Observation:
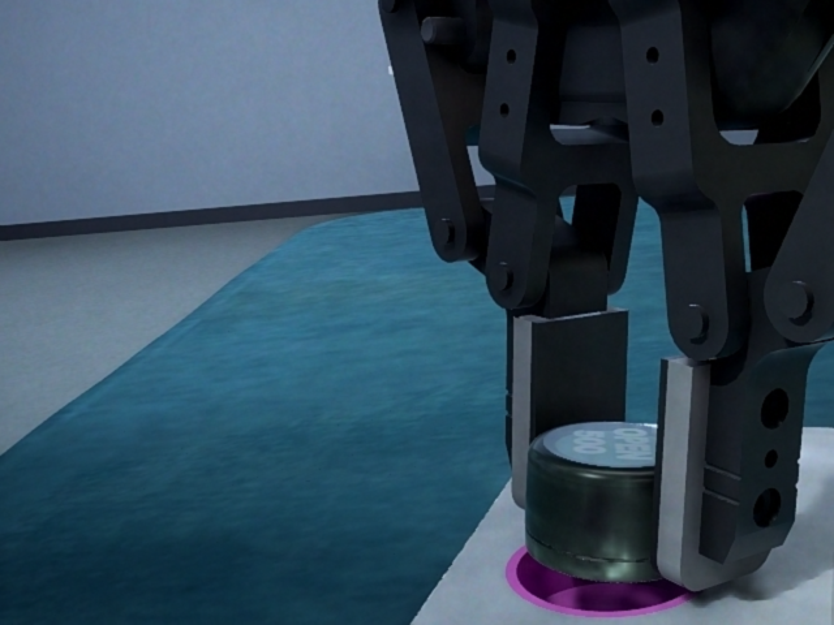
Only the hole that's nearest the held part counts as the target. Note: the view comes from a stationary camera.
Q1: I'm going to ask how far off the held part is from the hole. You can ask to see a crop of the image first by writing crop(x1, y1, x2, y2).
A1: crop(380, 245, 760, 625)
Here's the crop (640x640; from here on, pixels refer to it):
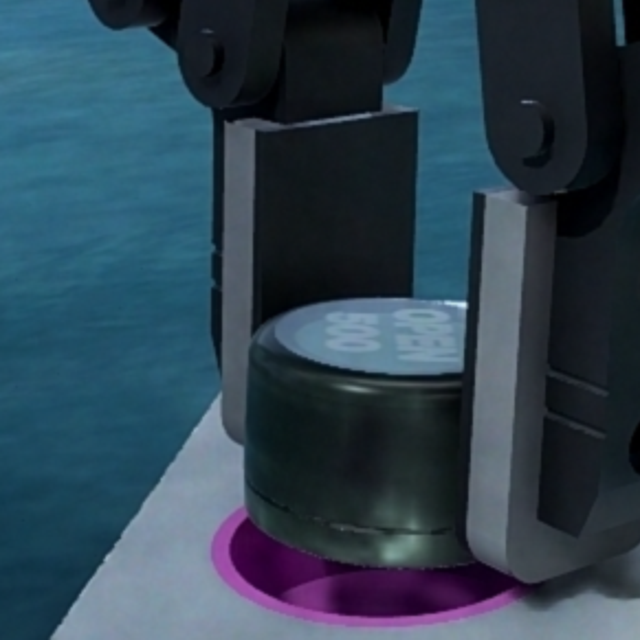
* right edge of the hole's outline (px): (545, 536)
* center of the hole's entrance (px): (385, 541)
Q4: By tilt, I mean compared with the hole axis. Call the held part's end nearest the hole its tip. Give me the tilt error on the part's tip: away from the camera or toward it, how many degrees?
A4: Toward the camera, 2°
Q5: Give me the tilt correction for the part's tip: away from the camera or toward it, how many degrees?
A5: Away from the camera, 2°
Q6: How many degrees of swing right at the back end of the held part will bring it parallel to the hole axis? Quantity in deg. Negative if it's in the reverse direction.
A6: -5
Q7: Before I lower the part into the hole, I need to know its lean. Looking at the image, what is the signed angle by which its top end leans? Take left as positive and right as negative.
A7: -5°
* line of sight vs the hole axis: 64 degrees
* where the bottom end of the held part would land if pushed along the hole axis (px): (389, 542)
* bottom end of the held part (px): (387, 509)
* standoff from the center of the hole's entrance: 3.7 mm
